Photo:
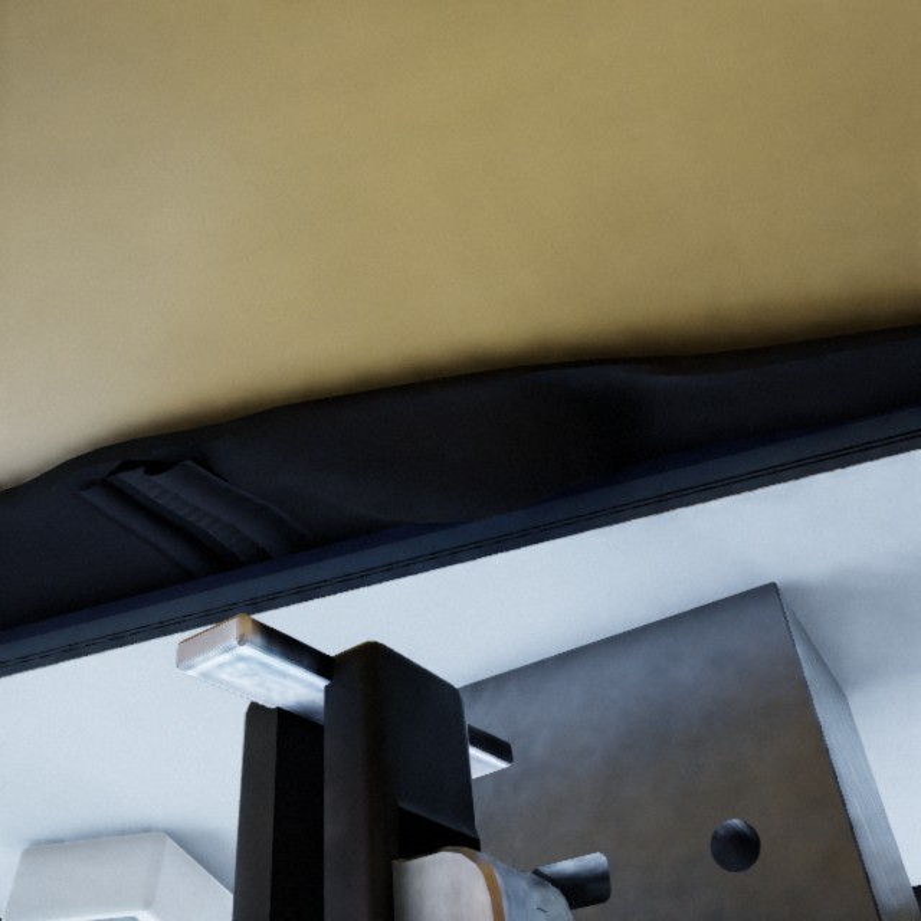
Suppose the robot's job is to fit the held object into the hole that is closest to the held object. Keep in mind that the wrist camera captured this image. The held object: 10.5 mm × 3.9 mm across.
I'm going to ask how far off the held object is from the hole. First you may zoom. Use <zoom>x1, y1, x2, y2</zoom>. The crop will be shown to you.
<zoom>430, 661, 690, 921</zoom>
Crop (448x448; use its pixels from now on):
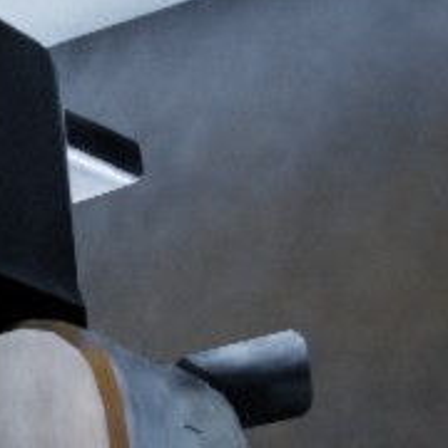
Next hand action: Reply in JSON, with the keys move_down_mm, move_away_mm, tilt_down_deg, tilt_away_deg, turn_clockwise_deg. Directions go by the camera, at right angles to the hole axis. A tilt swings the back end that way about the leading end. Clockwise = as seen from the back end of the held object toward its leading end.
{"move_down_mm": 8.0, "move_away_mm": -5.0, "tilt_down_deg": -7, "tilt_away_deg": 4, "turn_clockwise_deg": 1}
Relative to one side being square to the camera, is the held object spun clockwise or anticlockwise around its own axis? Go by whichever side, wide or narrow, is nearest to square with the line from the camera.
anticlockwise
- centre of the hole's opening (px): [241, 385]
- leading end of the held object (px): [95, 177]
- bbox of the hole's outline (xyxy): [171, 326, 315, 444]
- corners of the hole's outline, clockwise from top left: [171, 359], [304, 326], [315, 413], [177, 444]
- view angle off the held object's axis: 35°
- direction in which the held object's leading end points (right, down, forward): [0.54, 0.46, 0.70]
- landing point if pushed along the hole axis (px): [245, 286]
